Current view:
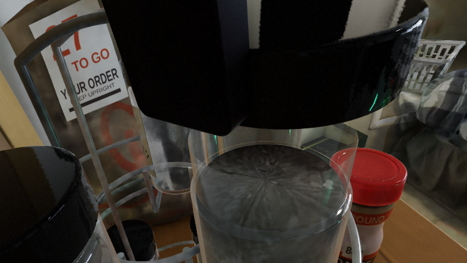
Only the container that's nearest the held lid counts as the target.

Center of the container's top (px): x=266, y=176
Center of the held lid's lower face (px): x=281, y=73
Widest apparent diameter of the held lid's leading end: 224 px
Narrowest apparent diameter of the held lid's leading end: 90 px
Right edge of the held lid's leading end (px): x=399, y=67
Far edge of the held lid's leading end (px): x=280, y=40
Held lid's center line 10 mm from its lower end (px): x=283, y=24
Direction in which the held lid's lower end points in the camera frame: [0.14, 0.76, 0.63]
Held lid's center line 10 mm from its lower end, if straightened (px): x=283, y=22
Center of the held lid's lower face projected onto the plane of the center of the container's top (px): x=276, y=176
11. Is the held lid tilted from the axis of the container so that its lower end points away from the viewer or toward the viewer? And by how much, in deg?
7 deg away
